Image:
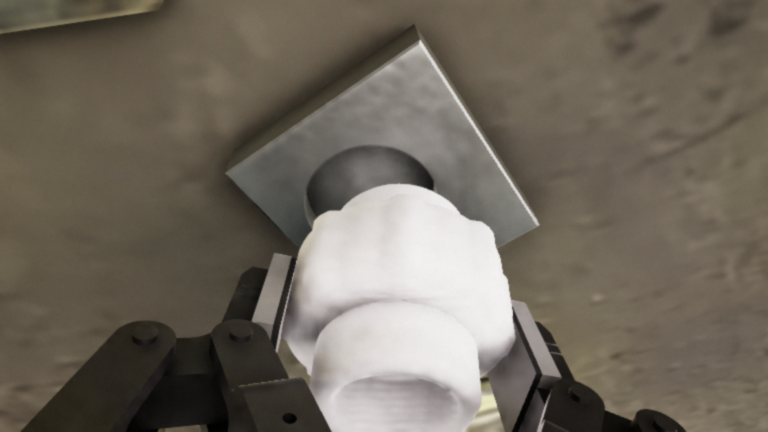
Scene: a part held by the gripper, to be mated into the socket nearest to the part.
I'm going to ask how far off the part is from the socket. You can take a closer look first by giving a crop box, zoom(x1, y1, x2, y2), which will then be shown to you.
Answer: zoom(240, 30, 640, 430)
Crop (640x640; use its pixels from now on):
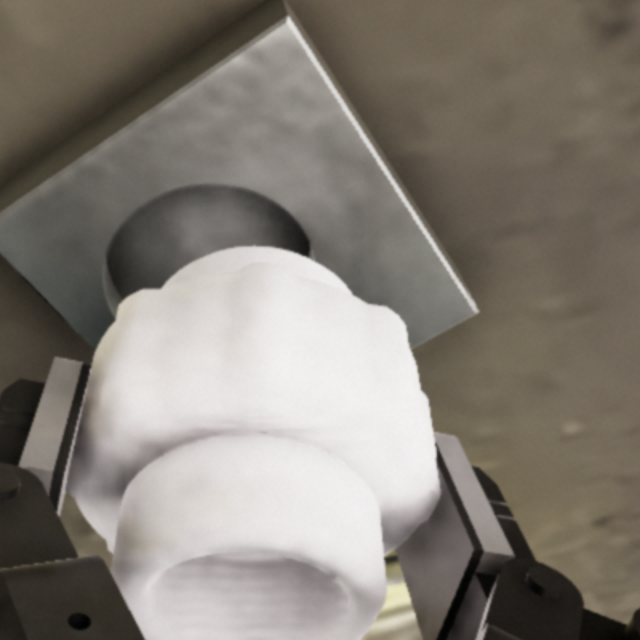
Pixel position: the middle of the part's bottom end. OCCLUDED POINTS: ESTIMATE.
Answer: (255, 320)
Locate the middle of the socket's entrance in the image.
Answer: (209, 280)
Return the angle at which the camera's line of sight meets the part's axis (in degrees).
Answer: 43
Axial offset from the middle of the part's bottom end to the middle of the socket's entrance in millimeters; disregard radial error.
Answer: 8.3 mm
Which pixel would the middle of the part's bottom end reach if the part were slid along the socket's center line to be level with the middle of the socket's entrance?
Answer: (252, 298)
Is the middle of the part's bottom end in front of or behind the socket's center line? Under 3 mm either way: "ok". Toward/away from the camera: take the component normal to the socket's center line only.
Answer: behind
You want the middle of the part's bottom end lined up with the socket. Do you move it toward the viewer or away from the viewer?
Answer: toward
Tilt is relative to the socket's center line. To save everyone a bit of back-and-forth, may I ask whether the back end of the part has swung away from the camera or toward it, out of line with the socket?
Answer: Away
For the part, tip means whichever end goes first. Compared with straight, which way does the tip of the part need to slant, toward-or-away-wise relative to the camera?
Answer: Away from the camera
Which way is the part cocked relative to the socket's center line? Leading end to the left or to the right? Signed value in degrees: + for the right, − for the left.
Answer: +6
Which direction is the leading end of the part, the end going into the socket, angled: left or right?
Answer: right
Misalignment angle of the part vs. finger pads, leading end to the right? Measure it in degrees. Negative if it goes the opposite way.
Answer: -1
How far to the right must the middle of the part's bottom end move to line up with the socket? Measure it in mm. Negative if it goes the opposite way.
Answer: -8.7
